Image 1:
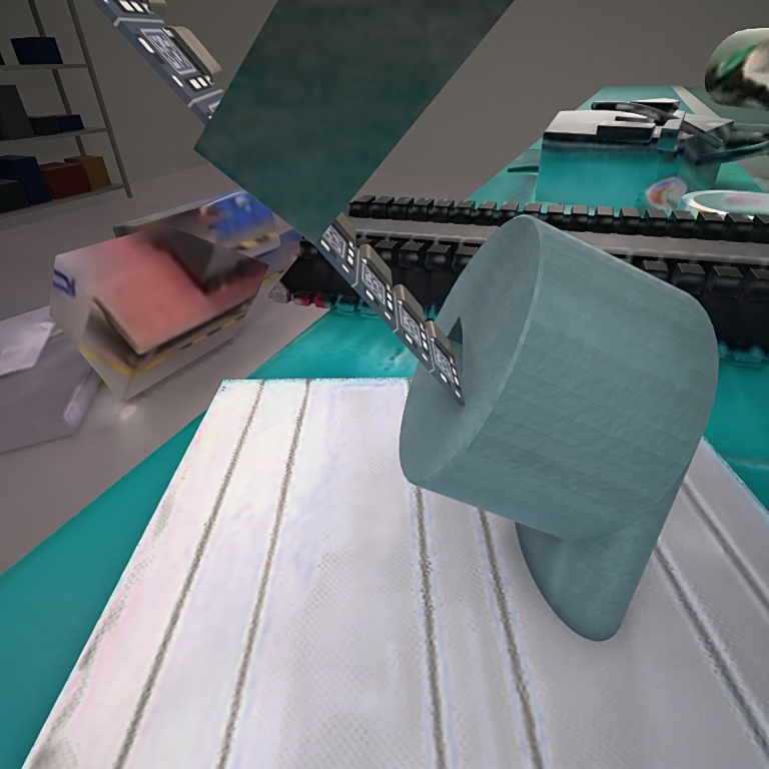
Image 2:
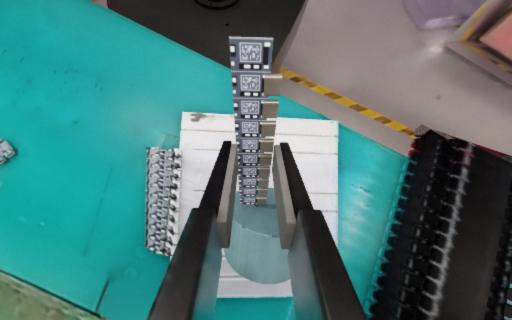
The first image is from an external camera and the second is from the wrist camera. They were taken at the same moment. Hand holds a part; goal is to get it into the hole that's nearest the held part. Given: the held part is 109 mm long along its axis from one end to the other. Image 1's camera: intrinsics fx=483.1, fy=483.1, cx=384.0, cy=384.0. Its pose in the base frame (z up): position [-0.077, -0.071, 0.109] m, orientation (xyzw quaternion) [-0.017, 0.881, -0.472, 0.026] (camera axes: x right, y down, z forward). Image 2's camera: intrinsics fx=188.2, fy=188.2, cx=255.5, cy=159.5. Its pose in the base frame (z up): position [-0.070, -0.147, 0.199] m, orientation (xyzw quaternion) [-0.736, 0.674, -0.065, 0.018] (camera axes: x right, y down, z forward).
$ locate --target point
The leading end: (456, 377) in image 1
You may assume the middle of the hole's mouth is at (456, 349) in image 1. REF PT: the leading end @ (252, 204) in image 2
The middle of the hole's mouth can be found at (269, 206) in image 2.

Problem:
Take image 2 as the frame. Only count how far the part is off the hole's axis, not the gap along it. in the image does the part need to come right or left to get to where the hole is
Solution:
right
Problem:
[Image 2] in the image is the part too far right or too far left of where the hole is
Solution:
too far left
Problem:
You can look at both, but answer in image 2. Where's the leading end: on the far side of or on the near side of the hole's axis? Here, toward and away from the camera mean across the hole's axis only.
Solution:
Near side
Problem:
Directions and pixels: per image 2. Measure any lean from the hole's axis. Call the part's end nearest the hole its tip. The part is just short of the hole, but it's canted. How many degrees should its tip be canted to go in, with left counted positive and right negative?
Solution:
+1.9°
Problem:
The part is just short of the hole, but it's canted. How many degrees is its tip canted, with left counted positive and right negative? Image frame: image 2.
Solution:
-1.9°
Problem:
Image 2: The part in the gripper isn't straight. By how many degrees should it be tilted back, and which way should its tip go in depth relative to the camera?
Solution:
28.3°, tip toward the camera
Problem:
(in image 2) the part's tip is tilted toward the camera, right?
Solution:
no
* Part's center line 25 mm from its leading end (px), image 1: (382, 293)
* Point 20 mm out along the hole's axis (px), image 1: (377, 316)
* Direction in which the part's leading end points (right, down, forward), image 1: [0.62, 0.62, 0.48]
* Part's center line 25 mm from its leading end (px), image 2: (253, 184)
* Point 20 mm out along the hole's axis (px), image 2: (273, 182)
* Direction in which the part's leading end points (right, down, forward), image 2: [-0.01, 0.69, 0.73]
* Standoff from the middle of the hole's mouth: 1.1 mm
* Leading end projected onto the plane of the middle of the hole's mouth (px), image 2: (252, 205)
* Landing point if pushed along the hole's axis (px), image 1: (461, 379)
